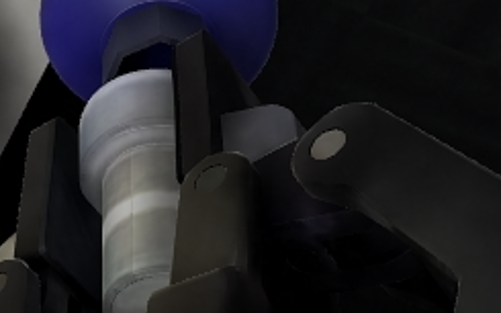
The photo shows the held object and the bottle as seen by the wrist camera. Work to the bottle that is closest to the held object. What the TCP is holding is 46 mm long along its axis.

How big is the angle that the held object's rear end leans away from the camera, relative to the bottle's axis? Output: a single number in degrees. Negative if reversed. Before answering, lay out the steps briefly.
If it were straight, the held object would be seen about 38° from end-on
It's seen about 39° from end-on
Its rear end leans 39 - 38 = 1° farther from the camera, so its leading end points closer to the camera
Answer: 1
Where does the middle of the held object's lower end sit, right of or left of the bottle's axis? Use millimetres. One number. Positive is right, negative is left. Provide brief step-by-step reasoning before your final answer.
Leading end at (156, 129), bottle at (162, 86)
Gap along the axis ≈ 11.2 mm
Pushed straight on, it lands at (154, 95)
Its miss has a component of 8.6 px left
Scale that way ≈ 5.09 px/mm
Offset = 8.6 / 5.09 = 1.7 mm
Answer: -1.7
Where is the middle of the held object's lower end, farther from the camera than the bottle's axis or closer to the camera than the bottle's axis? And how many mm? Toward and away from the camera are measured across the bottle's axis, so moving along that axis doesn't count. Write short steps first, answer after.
Leading end at (156, 129), bottle at (162, 86)
Gap along the axis ≈ 11.2 mm
Pushed straight on, it lands at (154, 95)
Its miss has a component of 8.8 px farther from the camera
Scale that way ≈ 4.14 px/mm
Offset = 8.8 / 4.14 = 2.1 mm
Answer: 2.1 mm farther
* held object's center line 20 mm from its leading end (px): (159, 202)
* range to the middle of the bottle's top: 20.7 cm
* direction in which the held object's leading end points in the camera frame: [0.01, -0.61, 0.79]
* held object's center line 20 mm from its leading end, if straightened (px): (159, 200)
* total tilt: 1°
